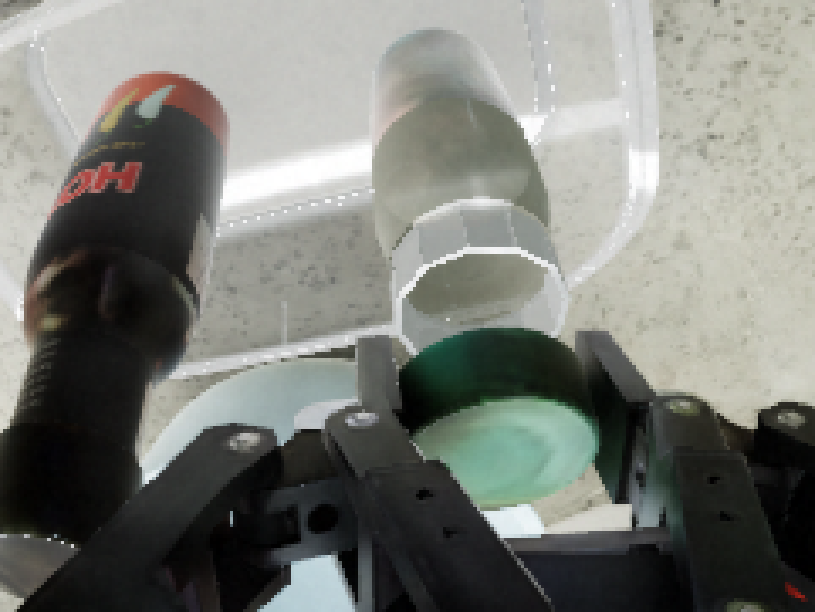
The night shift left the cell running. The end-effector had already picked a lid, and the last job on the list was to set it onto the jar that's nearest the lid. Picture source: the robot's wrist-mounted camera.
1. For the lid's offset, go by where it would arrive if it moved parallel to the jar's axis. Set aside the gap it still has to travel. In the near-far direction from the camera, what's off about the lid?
It's too far from the camera.
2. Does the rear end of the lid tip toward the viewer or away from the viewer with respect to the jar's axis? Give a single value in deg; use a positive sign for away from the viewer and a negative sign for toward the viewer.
1
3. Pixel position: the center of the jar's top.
(482, 314)
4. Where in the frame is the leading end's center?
(486, 392)
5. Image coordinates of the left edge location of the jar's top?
(394, 330)
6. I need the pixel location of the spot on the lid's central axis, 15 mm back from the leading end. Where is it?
(496, 451)
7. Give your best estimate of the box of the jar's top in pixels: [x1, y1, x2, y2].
[394, 245, 568, 373]
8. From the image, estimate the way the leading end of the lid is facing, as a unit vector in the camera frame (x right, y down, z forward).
[0.00, -0.75, 0.66]
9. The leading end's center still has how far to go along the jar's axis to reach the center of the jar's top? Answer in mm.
9.4 mm
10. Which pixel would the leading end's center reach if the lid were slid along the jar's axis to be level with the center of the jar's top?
(480, 359)
